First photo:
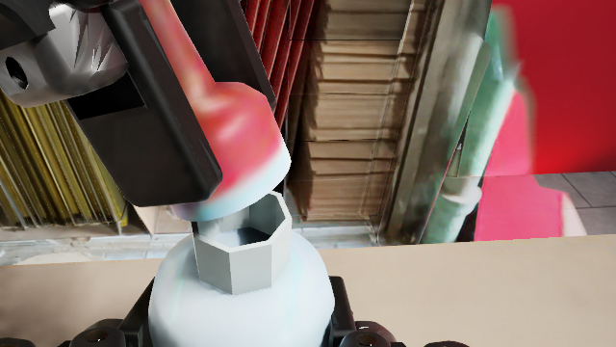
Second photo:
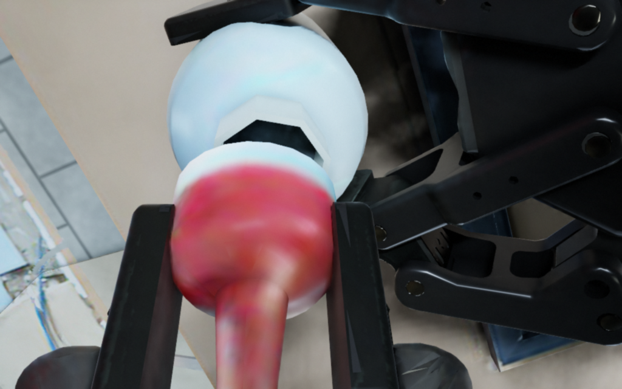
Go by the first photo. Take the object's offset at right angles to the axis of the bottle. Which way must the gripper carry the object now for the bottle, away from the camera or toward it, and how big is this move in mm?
Toward the camera, 3.5 mm.
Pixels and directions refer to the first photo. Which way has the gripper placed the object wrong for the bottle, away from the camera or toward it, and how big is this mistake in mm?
Away from the camera, 3.5 mm.
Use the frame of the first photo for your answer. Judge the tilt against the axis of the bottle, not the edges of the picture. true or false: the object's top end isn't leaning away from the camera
false
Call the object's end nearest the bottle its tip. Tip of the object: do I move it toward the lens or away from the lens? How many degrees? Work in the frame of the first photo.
Away from the lens, 12°
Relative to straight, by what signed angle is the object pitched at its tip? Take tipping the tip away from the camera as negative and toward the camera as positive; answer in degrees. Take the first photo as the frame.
+12°
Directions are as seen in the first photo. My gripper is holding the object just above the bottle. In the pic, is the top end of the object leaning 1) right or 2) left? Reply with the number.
2
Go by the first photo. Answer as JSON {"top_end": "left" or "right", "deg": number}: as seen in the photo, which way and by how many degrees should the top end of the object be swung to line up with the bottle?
{"top_end": "right", "deg": 19}
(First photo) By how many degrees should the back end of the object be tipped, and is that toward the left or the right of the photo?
19°, toward the right.
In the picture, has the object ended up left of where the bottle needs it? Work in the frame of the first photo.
Yes
